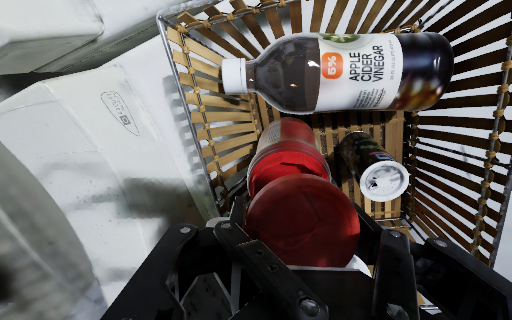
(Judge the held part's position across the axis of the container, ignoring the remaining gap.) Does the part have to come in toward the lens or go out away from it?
out
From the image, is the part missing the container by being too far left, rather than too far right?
No
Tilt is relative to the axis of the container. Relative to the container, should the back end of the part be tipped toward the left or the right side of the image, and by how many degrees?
Toward the left side, 8 degrees
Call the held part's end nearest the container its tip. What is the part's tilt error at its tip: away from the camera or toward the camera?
The tip is off by 13° away from the camera.
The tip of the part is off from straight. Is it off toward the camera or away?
away
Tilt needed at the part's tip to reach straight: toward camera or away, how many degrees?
Toward, 13°
